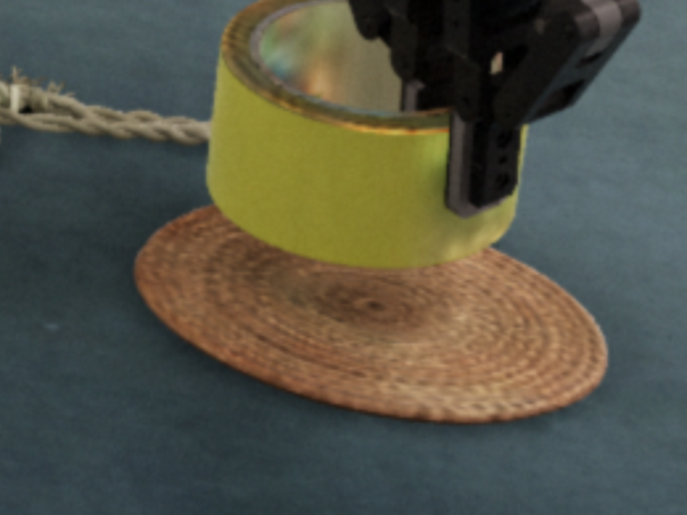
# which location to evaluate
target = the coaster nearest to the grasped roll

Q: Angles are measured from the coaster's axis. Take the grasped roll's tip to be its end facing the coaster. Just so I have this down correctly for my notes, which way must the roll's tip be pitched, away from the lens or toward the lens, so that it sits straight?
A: Toward

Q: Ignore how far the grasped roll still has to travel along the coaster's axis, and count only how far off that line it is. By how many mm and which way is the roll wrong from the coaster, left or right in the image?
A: 11.4 mm left

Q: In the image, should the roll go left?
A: No

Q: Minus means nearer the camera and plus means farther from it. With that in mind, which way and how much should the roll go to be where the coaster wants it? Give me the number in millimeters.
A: -16.5 mm

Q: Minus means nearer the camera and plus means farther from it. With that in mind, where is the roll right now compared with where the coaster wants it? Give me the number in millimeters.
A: +16.5 mm

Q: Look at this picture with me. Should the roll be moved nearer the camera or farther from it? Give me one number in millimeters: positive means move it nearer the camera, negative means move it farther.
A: +16.5 mm

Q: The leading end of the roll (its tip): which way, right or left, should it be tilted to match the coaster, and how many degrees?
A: Left, 5°

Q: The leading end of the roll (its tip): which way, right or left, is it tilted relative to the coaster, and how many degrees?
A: Right, 5°

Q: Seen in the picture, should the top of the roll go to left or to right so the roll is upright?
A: right
